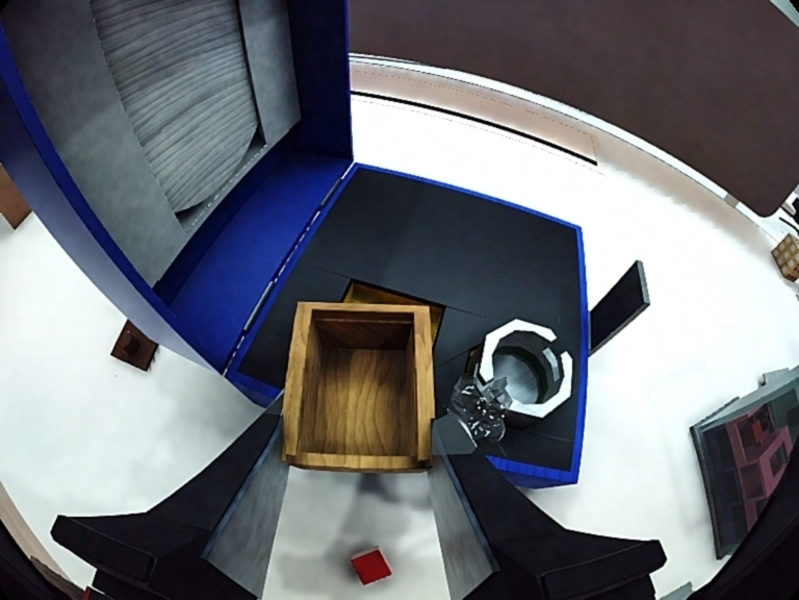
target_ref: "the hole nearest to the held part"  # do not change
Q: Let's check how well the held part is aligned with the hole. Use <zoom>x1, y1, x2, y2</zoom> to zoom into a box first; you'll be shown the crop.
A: <zoom>100, 160, 540, 600</zoom>
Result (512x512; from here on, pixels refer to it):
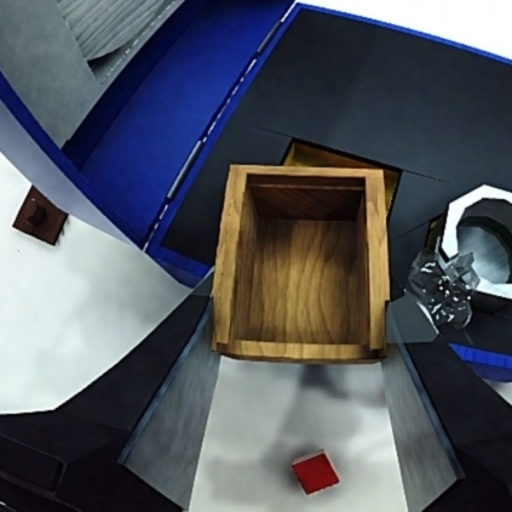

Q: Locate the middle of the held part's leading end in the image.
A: (305, 285)

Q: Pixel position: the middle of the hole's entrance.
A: (325, 210)

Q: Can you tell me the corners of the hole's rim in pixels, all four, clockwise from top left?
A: (292, 137), (402, 169), (365, 298), (238, 256)

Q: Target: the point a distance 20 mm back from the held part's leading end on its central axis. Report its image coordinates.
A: (303, 269)

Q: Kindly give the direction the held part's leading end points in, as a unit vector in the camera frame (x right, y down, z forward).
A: [-0.07, 0.53, 0.85]

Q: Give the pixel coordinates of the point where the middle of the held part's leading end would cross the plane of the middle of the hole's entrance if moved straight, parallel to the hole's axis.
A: (305, 291)

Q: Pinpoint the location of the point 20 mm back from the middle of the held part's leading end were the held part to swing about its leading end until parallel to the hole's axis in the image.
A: (303, 268)

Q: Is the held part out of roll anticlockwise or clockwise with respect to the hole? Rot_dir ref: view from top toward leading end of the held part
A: Anticlockwise

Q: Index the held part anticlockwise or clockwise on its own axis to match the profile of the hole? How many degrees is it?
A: Clockwise, 17 degrees

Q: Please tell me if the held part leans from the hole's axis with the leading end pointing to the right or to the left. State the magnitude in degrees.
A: 0 degrees

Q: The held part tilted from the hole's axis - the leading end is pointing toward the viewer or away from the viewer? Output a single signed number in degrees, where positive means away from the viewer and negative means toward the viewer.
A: 0

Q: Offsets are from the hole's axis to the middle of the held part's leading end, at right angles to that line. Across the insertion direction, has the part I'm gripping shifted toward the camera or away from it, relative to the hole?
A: It has shifted toward the camera.

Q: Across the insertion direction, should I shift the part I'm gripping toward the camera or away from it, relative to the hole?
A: I should shift it away from the camera.
